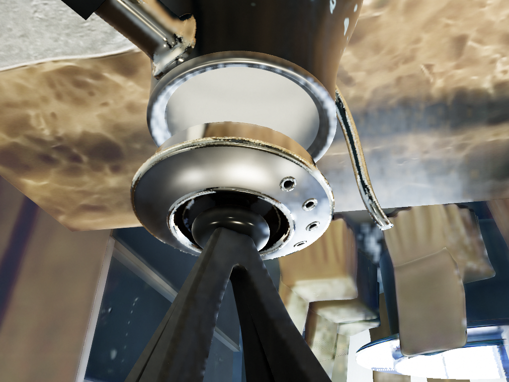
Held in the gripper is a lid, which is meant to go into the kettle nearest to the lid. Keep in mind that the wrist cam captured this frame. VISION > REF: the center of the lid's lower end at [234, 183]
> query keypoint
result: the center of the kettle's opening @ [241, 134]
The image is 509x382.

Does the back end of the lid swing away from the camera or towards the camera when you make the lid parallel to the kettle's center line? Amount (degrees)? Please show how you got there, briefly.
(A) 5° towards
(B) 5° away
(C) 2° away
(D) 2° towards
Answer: If it were straight, the lid would be seen about 56° from end-on
It's seen about 51° from end-on
Its back end leans 56 - 51 = 5° towards the camera, so its leading end points away from the camera
=> B

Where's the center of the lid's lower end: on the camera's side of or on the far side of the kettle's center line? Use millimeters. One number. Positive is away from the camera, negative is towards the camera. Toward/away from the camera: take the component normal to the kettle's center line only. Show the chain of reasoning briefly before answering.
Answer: Leading end at [234, 183], kettle at [241, 134]
Gap along the axis ≈ 36.1 mm
Pushed straight in, it lands at [238, 119]
Its miss has a component of 15.3 px towards the camera
Scale that way ≈ 1.41 px/mm
Offset = 15.3 / 1.41 = 10.9 mm
=> -10.9

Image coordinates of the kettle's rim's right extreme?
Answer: [327, 139]

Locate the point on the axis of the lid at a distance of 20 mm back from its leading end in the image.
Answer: [231, 223]

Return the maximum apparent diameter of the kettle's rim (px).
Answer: 175 px

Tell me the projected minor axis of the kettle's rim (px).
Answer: 117 px

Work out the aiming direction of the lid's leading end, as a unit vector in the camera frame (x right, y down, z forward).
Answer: [0.03, -0.78, 0.62]

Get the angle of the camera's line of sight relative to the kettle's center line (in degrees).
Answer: 49°

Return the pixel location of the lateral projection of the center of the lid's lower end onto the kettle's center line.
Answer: [238, 197]
